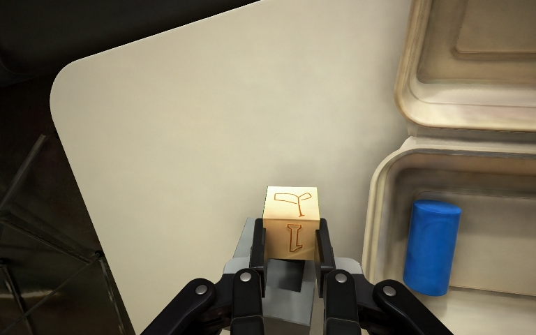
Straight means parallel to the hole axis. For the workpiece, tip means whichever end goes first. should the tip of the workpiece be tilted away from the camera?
yes

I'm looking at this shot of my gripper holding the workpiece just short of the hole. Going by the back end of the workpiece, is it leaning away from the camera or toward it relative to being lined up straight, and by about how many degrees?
Away from the camera, 9°

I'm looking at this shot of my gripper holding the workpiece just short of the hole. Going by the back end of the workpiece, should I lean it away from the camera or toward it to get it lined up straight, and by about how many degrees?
Toward the camera, 9°

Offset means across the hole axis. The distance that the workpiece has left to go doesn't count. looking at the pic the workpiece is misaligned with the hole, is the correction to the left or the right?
to the left

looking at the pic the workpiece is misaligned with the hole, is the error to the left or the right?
to the right

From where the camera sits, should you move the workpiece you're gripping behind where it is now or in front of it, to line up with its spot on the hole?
In front

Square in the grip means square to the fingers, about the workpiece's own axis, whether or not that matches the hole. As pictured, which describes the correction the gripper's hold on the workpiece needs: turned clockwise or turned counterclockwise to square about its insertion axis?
It needs to be turned counterclockwise.

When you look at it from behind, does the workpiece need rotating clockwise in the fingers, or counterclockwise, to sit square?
counterclockwise

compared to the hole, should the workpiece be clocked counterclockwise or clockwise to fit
clockwise
